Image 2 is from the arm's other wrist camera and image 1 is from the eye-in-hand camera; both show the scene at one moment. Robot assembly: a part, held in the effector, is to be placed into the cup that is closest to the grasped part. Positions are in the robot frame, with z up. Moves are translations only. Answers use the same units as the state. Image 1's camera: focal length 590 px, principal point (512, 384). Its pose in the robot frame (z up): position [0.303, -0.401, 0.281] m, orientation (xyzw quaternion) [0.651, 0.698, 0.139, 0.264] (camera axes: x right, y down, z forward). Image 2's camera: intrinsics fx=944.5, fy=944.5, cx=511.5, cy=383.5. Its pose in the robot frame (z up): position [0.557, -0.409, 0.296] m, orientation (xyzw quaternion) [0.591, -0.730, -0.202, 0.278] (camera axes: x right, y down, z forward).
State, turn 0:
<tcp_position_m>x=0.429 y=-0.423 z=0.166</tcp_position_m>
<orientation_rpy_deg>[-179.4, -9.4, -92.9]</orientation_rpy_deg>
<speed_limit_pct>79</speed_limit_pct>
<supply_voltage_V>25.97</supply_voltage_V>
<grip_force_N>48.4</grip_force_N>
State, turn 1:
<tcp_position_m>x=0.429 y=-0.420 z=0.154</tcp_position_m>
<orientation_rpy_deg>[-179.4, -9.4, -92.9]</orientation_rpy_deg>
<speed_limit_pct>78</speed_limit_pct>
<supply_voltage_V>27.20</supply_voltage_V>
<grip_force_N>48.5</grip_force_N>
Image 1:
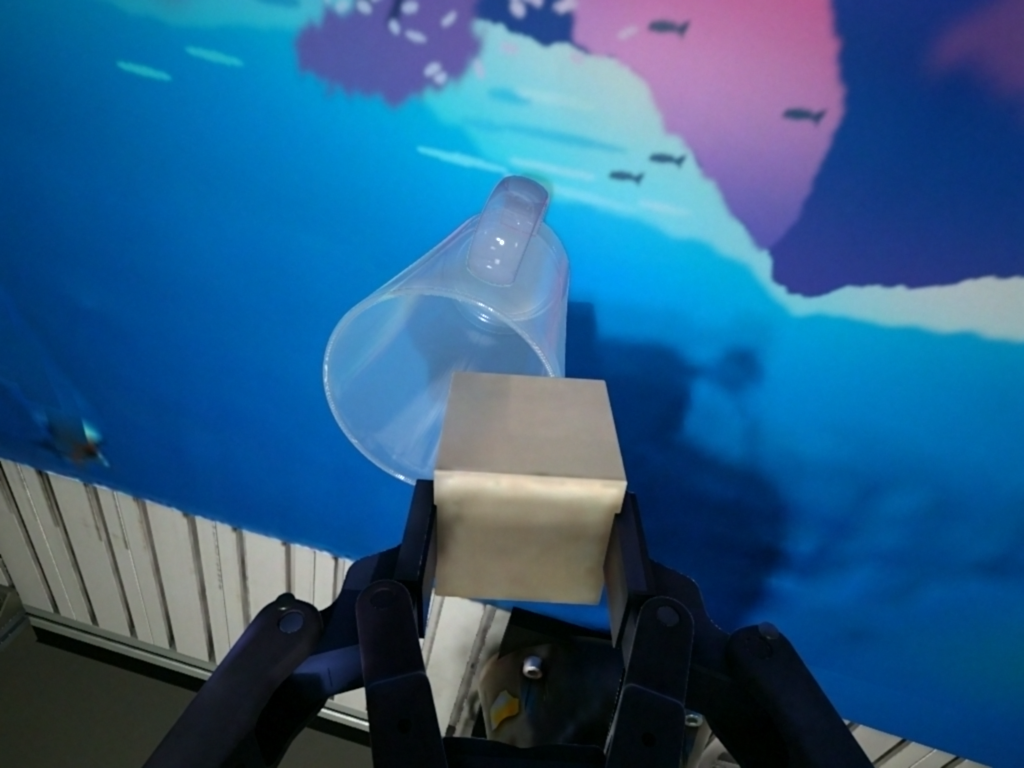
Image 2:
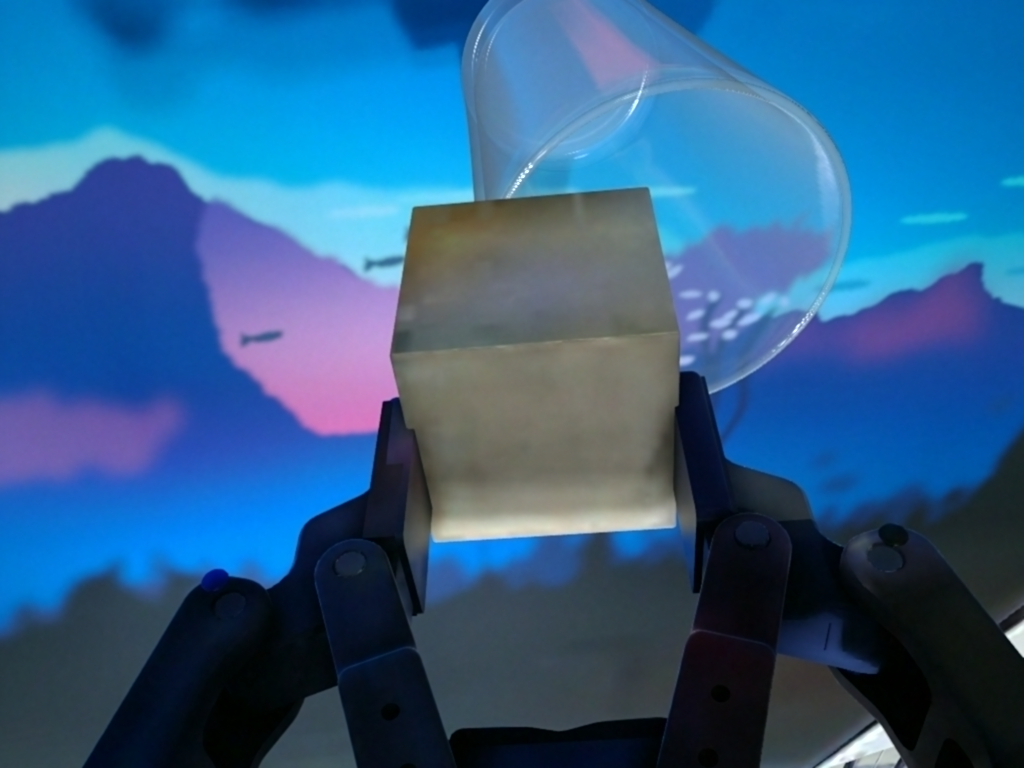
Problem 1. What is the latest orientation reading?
[-179.4, -9.4, -92.9]

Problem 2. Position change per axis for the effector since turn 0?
x=0.000 y=0.003 z=-0.012
